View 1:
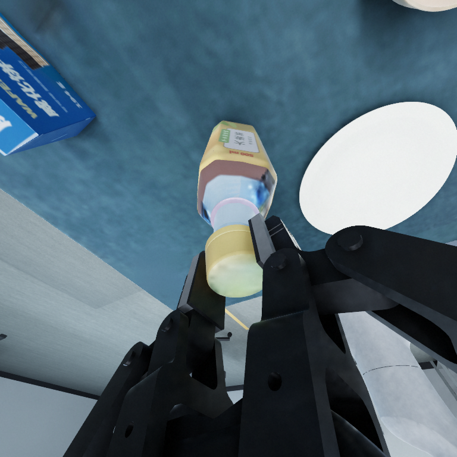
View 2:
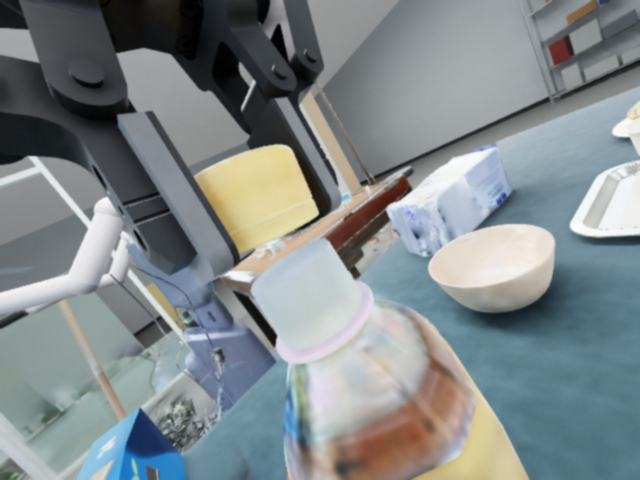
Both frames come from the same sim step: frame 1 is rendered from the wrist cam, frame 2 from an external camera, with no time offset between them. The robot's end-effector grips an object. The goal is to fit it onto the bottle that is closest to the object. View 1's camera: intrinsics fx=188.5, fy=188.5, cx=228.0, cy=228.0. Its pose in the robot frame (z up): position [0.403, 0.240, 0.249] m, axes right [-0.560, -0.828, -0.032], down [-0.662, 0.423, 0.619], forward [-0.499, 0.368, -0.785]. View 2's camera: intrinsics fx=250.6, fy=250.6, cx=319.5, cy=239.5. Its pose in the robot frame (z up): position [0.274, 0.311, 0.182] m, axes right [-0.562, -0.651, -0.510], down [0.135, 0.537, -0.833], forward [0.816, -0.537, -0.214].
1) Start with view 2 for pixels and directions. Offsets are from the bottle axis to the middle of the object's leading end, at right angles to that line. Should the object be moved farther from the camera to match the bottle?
No
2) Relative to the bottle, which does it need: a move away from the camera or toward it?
toward
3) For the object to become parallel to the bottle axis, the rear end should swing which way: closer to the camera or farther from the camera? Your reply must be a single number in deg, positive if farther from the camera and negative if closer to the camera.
-0.7
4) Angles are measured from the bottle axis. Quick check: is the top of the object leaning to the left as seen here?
No.
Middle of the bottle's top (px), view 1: (235, 239)
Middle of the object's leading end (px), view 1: (234, 248)
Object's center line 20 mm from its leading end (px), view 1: (240, 277)
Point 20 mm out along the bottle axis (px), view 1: (235, 265)
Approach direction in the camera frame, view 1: [0.03, -0.62, 0.78]
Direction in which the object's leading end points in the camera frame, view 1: [-0.10, -0.59, 0.80]
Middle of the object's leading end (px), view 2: (270, 235)
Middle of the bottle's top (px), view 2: (289, 263)
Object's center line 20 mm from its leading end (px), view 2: (239, 171)
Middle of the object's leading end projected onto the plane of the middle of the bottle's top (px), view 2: (287, 262)
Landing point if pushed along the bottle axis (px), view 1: (234, 236)
